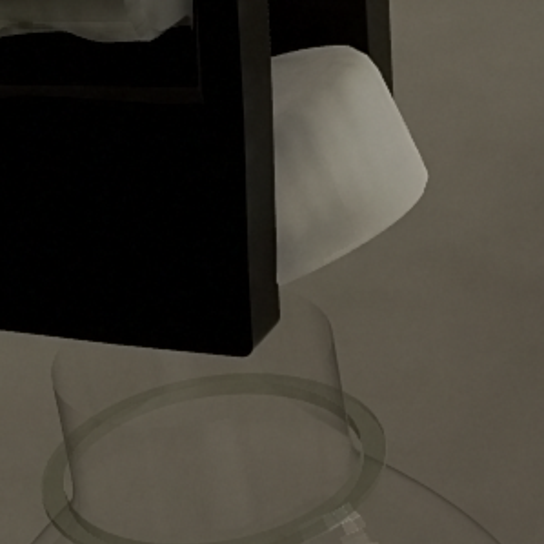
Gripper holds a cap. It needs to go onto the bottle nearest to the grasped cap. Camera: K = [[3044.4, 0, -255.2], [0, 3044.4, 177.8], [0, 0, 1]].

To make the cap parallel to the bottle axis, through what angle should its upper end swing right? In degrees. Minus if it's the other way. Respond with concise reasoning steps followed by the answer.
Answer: Lower end at (260, 248)
10 mm back along its center line: (210, 135)
If it were straight, that would be at (241, 136)
The difference has a component of 29.9 px left
At about 12.95 px/mm, that's 29.9 / 12.95 = 2.3 mm
Its upper end leans asin(2.3 / 10) = 13° that way, so its lower end points right
Answer: 13

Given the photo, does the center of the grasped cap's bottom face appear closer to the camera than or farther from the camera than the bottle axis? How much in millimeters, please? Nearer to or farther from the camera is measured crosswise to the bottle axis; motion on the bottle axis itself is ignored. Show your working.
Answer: Lower end at (260, 248), bottle at (190, 351)
Gap along the axis ≈ 6.0 mm
Pushed straight on, it lands at (272, 314)
Its miss has a component of 23.0 px farther from the camera
Scale that way ≈ 6.17 px/mm
Offset = 23.0 / 6.17 = 3.7 mm
Answer: 3.7 mm farther

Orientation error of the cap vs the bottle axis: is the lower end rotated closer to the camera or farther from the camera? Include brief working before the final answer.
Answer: If it were straight, the cap would be seen about 62° from end-on
It's seen about 77° from end-on
Its upper end leans 77 - 62 = 15° farther from the camera, so its lower end points closer to the camera
Answer: Closer
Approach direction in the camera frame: [0.22, 0.88, 0.42]
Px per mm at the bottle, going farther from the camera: 6.2
